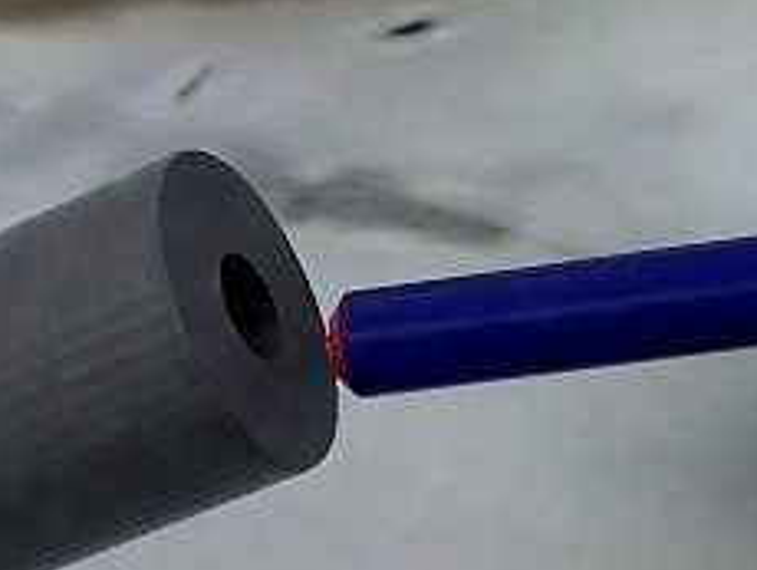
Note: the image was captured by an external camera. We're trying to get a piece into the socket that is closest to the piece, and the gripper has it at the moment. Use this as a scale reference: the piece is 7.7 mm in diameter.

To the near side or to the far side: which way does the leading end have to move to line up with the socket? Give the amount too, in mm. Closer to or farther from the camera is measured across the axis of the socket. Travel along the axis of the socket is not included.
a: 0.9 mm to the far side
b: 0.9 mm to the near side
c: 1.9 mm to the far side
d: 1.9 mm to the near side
c
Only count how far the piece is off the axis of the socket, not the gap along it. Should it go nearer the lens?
No
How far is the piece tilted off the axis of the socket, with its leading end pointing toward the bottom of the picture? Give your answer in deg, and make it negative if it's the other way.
-14.6
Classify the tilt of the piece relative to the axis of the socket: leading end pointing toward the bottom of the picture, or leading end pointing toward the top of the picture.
Up
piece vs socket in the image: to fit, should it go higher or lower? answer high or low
high
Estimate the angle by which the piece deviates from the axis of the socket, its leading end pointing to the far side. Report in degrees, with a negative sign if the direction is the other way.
-11.8
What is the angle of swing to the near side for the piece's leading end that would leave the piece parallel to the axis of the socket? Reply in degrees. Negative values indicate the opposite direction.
-11.8
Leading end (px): (327, 348)
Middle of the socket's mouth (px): (251, 307)
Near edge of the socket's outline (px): (229, 315)
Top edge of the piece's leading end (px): (320, 300)
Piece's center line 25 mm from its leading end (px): (683, 301)
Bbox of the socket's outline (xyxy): [220, 252, 282, 362]
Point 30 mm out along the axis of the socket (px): (627, 148)
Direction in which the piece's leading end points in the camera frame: [-0.97, 0.14, 0.21]
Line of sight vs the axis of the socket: 67.0°
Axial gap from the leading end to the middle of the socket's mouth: 5.0 mm
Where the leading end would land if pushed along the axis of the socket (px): (267, 373)
